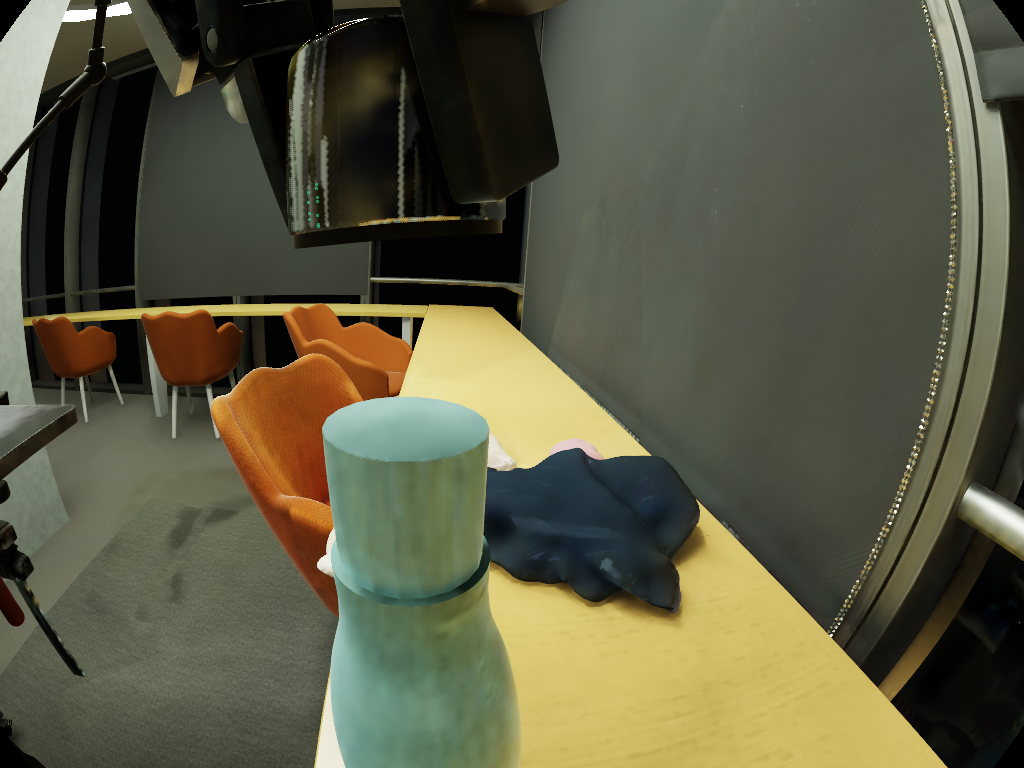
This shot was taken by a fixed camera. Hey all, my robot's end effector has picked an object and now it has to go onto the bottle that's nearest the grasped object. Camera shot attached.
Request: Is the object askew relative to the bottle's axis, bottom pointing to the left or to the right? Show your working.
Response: Bottom at [397, 238]
30 mm back along its center line: [396, 74]
If it were straight, that would be at [413, 80]
The difference has a component of 17.1 px to the left
At about 5.65 px/mm, that's 17.1 / 5.65 = 3.0 mm
Its back end leans asin(3.0 / 30) = 6° that way, so its bottom points to the right
=> Right
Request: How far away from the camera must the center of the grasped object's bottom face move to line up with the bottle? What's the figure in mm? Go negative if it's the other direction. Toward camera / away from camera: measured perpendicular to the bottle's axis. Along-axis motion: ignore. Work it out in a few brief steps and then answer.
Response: Bottom at [397, 238], bottle at [406, 422]
Gap along the axis ≈ 33.8 mm
Pushed straight on, it lands at [394, 423]
Its miss has a component of 1.3 px nearer to the camera
Scale that way ≈ 1.92 px/mm
Offset = 1.3 / 1.92 = 0.7 mm
=> 0.7
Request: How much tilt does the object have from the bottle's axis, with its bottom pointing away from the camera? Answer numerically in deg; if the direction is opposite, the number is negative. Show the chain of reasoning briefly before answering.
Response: If it were straight, the object would be seen about 93° from end-on
It's seen about 88° from end-on
Its back end leans 93 - 88 = 5° nearer to the camera, so its bottom points further from the camera
=> 5
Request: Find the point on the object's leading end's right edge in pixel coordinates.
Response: [499, 234]
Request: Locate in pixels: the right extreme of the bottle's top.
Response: [488, 421]
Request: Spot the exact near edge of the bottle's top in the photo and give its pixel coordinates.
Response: [408, 460]
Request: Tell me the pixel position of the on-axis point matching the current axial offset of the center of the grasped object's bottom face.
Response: [410, 239]
